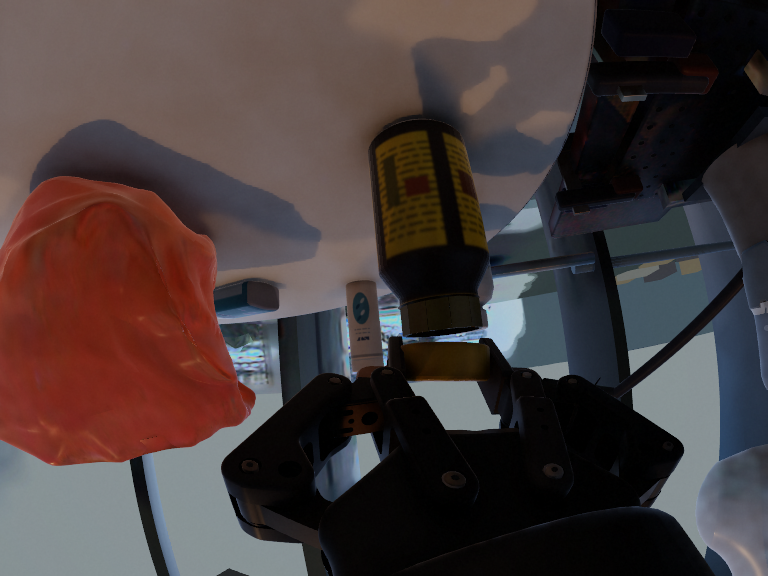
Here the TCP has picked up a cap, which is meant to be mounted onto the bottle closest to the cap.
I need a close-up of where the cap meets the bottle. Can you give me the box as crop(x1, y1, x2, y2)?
crop(360, 280, 510, 430)
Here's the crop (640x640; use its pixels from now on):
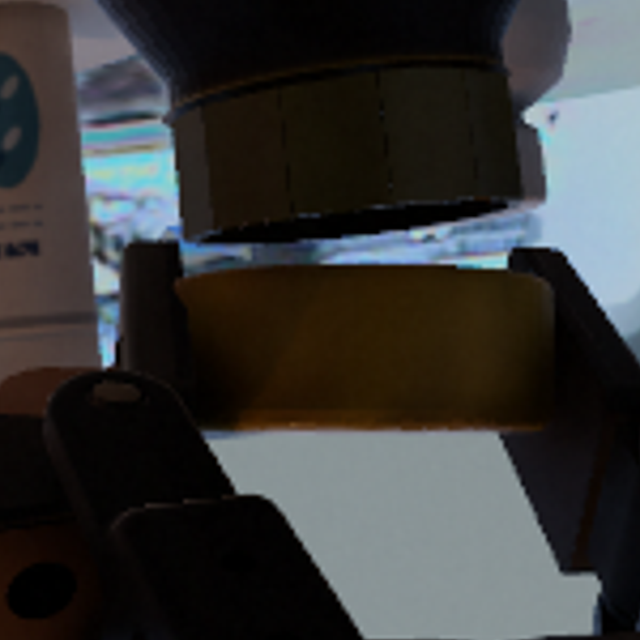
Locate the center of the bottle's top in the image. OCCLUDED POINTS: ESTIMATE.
(355,226)
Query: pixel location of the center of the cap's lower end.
(359,282)
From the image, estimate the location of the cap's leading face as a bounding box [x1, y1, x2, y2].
[167, 257, 552, 300]
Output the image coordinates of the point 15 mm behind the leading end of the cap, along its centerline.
(356,420)
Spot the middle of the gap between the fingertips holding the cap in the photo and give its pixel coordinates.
(336,312)
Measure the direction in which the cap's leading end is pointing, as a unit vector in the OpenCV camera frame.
[0.04, -0.96, 0.27]
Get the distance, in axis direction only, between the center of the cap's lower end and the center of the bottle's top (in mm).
6 mm
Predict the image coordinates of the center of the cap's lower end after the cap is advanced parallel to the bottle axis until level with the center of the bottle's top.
(354,231)
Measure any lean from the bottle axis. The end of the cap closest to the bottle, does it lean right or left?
It leans right.
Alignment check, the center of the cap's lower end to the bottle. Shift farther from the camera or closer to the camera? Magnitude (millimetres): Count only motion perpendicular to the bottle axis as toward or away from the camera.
Unclear from this view: probably between 20 mm closer and 3 mm farther. A closer look or another angle would help.
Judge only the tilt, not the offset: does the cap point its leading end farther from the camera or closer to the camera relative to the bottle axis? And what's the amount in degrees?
farther, 3.9°
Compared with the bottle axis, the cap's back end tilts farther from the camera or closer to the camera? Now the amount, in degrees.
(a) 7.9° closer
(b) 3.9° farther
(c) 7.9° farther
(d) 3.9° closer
d
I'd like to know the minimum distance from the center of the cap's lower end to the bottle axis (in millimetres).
6 mm
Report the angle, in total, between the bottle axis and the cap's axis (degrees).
8.3°
